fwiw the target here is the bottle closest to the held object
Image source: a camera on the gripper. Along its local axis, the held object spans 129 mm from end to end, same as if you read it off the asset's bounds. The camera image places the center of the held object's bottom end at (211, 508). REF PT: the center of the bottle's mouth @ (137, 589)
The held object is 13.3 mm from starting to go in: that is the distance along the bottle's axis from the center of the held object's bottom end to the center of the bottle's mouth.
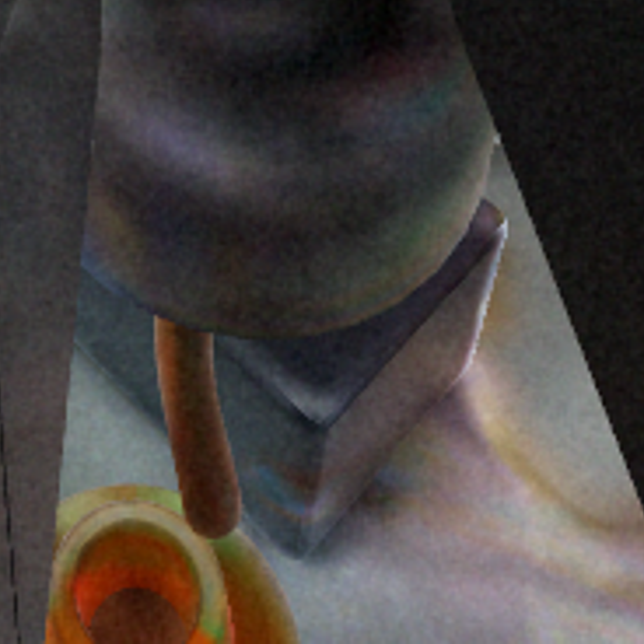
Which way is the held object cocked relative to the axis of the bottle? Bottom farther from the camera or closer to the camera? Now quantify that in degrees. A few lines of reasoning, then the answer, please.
Bottom at (211, 508)
50 mm back along its center line: (219, 308)
If it were straight, that would be at (223, 267)
The difference has a component of 40.0 px closer to the camera
At about 10.11 px/mm, that's 40.0 / 10.11 = 4.0 mm
Its upper end leans asin(4.0 / 50) = 5° that way, so its bottom points farther from the camera
=> 5 degrees farther
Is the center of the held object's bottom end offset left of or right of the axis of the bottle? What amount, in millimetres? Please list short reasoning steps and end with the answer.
Bottom at (211, 508), bottle at (137, 589)
Gap along the axis ≈ 13.3 mm
Pushed straight in, it lands at (209, 560)
Its miss has a component of 71.9 px right
Scale that way ≈ 8.55 px/mm
Offset = 71.9 / 8.55 = 8.4 mm
=> 8.4 mm right
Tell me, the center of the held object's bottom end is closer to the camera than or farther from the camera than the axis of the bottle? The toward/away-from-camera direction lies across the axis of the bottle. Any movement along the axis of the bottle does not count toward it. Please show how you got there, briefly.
Bottom at (211, 508), bottle at (137, 589)
Gap along the axis ≈ 13.3 mm
Pushed straight in, it lands at (209, 560)
Its miss has a component of 34.9 px farther from the camera
Scale that way ≈ 9.36 px/mm
Offset = 34.9 / 9.36 = 3.7 mm
=> farther
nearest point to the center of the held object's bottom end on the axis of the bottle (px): (136, 538)
